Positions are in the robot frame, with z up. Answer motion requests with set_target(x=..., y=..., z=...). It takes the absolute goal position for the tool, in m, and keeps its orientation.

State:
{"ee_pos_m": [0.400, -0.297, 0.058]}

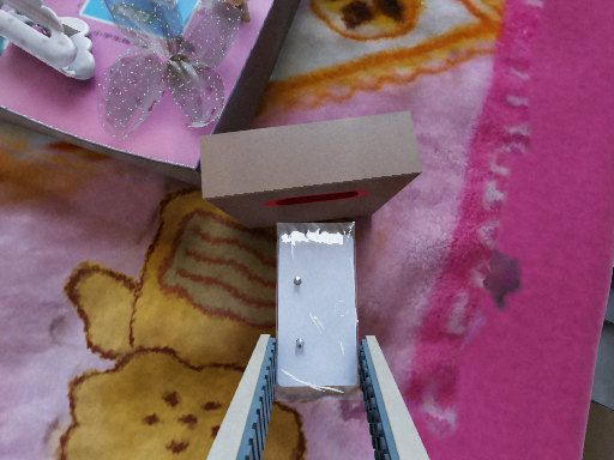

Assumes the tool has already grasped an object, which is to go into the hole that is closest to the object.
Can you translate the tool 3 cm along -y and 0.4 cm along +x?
set_target(x=0.404, y=-0.327, z=0.058)
